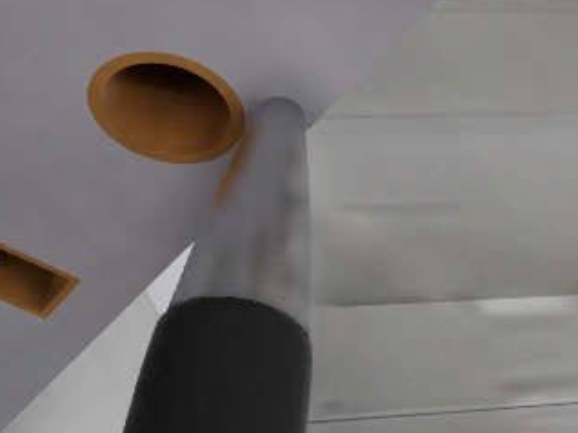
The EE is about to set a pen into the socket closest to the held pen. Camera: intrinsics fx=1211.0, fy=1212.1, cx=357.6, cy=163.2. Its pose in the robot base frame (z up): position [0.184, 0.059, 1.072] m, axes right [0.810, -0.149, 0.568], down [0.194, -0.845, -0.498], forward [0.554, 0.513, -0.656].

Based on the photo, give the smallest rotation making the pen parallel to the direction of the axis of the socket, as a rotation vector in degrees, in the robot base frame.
[-4, 1, -2]
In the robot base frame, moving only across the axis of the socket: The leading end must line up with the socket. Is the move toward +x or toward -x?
-x
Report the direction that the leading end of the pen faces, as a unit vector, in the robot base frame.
[0.28, 0.96, 0.07]
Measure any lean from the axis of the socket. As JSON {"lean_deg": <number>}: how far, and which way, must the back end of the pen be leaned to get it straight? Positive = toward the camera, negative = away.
{"lean_deg": 4}
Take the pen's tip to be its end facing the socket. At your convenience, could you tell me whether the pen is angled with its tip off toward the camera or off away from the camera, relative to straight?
Toward
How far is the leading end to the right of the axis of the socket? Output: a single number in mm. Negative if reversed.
8.1
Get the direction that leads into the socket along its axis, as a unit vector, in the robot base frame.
[0.31, 0.95, 0.00]
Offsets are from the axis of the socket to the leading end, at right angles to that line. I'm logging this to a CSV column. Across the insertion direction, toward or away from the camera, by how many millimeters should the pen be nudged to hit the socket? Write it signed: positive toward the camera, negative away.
-4.5
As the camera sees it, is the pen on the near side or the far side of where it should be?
the near side
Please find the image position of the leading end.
[281, 112]
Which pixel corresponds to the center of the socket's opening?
[166, 110]
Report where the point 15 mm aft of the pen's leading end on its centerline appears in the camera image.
[244, 291]
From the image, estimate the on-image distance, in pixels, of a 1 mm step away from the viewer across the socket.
9.0
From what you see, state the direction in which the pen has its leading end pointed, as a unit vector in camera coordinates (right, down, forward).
[0.12, -0.79, 0.60]
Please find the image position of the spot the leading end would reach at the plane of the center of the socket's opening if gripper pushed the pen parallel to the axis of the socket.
[284, 98]
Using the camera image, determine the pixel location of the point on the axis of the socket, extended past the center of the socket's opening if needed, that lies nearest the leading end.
[162, 124]
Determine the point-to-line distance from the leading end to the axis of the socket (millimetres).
9.3
